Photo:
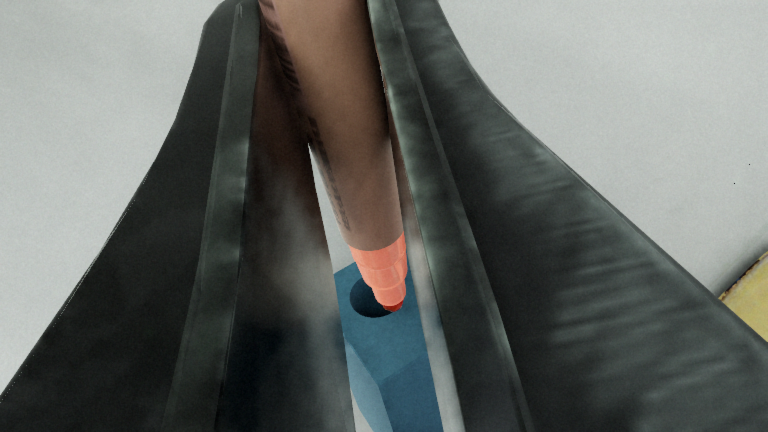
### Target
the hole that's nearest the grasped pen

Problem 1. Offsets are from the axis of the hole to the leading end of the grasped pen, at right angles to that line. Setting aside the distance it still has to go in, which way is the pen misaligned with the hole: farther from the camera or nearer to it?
Nearer
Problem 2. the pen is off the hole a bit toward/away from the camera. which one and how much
toward, 6.9 mm
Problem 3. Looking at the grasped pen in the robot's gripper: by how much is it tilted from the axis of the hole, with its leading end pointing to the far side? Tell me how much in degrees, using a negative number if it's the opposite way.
+5
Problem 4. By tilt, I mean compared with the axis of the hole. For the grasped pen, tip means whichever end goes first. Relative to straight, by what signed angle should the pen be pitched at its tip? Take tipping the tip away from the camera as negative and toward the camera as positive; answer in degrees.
+5°
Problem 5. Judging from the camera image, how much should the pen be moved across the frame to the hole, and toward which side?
2.8 mm toward the left
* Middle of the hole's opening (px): [377, 294]
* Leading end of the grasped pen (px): [395, 307]
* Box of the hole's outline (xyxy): [349, 271, 405, 317]
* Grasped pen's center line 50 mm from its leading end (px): [345, 113]
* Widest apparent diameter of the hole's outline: 57 px
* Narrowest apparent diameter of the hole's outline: 45 px
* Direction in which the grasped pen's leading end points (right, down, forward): [0.15, 0.63, 0.76]
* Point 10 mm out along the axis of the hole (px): [368, 263]
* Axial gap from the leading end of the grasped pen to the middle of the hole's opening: 3.1 mm
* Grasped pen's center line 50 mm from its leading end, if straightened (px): [343, 93]
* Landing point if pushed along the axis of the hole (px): [397, 316]
